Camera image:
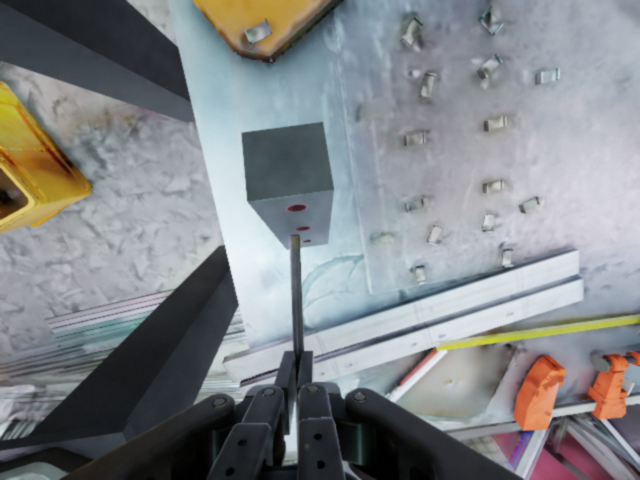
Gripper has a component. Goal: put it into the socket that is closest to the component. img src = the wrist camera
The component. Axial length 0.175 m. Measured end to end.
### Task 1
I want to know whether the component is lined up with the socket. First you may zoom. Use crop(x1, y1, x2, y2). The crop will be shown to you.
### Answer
crop(250, 200, 350, 300)
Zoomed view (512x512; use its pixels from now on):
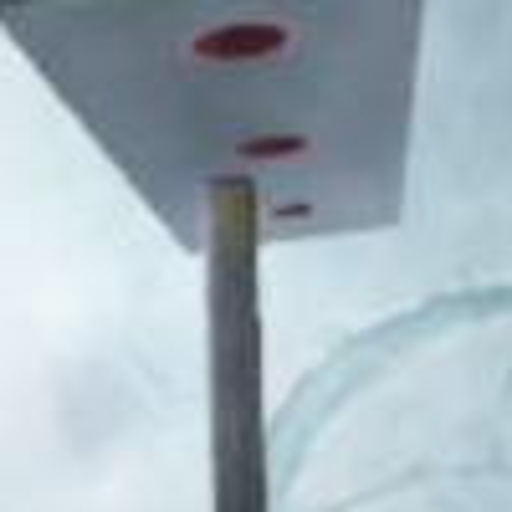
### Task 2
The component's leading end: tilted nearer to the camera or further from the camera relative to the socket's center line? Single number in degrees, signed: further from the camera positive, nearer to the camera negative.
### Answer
-14
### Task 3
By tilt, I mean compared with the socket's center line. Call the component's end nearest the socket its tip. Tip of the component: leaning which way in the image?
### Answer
Right
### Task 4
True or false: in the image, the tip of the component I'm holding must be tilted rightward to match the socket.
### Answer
False
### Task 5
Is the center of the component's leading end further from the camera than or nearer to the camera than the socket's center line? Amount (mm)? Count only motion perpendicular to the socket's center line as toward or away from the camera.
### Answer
1 mm nearer
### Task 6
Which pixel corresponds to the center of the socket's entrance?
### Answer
[271, 146]
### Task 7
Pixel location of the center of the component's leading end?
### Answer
[227, 176]
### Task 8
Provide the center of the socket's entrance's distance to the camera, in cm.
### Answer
14.5 cm
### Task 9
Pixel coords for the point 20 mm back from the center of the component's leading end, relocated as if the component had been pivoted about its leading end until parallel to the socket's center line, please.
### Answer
[250, 356]
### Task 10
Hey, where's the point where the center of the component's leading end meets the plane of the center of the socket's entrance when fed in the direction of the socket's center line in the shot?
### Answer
[224, 151]
